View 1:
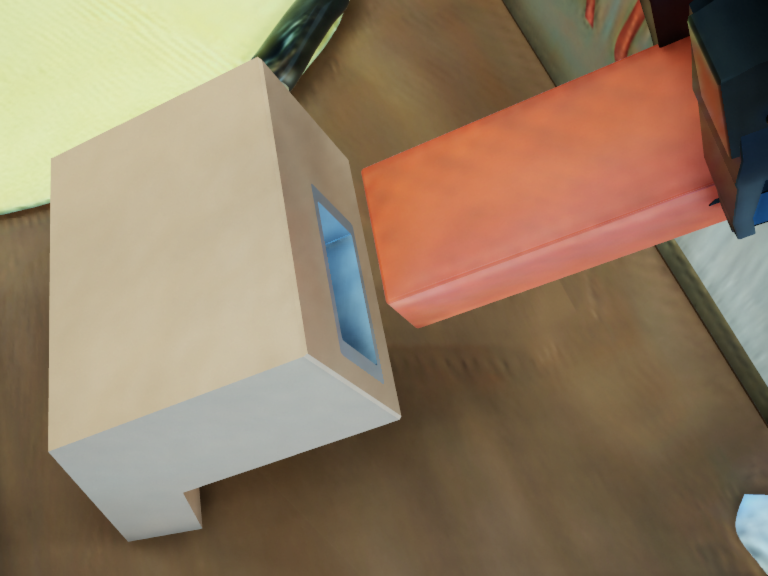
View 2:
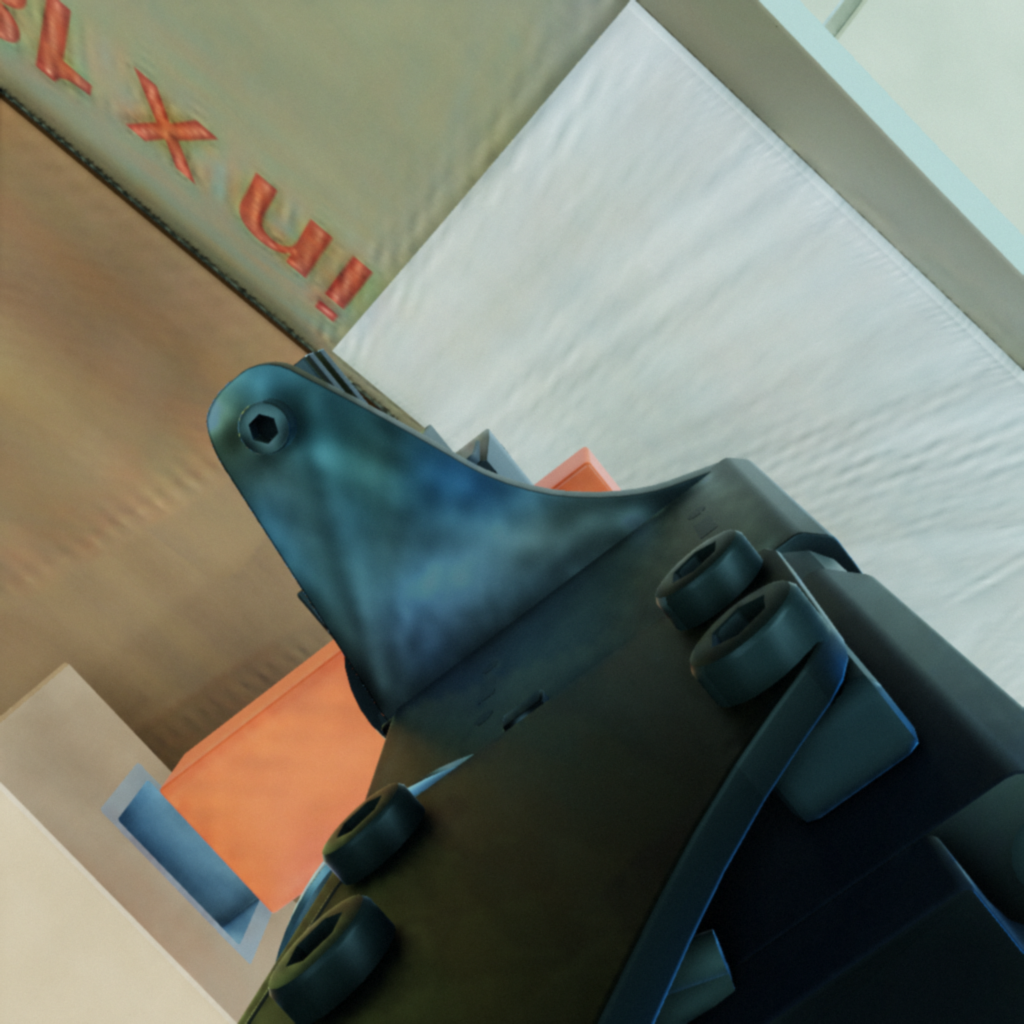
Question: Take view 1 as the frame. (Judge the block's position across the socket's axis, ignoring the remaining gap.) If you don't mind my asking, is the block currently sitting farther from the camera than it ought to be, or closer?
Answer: closer

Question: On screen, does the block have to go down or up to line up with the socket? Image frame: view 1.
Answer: Down

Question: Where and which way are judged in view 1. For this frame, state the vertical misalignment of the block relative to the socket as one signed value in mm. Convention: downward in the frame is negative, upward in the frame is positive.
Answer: +3.1 mm

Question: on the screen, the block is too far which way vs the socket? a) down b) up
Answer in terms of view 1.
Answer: b
